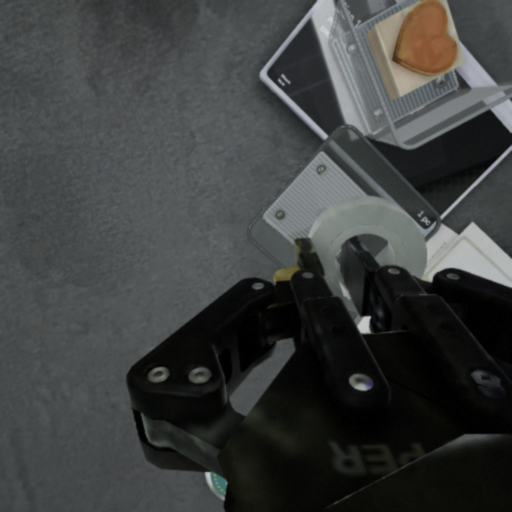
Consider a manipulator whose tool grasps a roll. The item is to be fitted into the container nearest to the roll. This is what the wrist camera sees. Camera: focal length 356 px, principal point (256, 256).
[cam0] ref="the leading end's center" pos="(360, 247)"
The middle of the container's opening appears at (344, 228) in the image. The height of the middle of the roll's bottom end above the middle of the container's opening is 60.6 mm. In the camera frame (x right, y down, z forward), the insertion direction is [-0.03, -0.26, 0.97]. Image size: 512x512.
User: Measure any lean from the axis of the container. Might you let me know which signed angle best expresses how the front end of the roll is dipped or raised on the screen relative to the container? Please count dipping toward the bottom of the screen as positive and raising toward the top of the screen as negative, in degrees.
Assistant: -6°
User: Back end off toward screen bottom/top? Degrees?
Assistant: Toward screen bottom, 6°
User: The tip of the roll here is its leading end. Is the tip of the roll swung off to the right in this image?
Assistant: Yes.
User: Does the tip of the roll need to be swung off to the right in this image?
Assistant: No.
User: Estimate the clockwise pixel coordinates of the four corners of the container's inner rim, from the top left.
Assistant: (346, 122), (443, 222), (343, 319), (245, 233)
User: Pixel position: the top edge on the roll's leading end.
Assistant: (365, 195)
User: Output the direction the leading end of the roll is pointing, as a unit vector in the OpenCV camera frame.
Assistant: [0.15, -0.36, 0.92]
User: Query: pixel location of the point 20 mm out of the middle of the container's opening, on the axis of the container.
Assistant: (353, 233)
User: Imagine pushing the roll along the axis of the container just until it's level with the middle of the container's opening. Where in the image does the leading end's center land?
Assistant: (331, 226)
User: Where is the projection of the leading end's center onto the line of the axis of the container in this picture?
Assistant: (377, 249)
